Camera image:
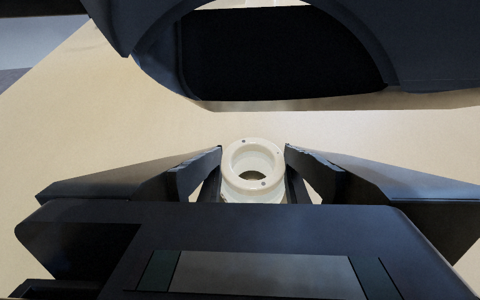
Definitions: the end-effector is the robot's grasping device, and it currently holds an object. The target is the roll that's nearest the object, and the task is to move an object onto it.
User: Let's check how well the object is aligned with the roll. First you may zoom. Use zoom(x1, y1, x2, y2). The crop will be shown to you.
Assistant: zoom(180, 100, 320, 240)
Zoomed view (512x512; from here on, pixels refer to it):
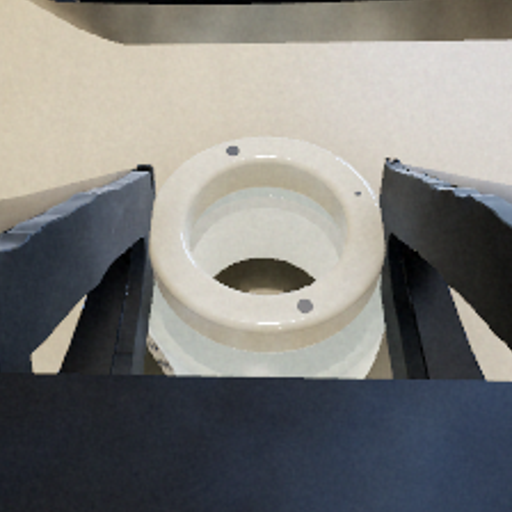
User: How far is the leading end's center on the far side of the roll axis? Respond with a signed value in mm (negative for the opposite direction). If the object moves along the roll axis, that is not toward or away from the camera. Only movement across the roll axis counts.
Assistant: +2
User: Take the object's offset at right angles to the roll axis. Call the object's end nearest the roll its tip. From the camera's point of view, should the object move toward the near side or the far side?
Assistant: Toward the near side.
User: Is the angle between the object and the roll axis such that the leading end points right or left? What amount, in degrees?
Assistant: 1° right
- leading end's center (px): (265, 249)
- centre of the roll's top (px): (265, 267)
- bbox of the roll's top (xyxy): [141, 170, 391, 389]
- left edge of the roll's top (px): (140, 262)
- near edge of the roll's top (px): (261, 389)
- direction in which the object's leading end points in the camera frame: [0.05, 0.63, 0.78]
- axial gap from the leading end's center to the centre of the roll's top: 3 mm
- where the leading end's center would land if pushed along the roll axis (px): (265, 258)
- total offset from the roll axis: 2 mm
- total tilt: 1°
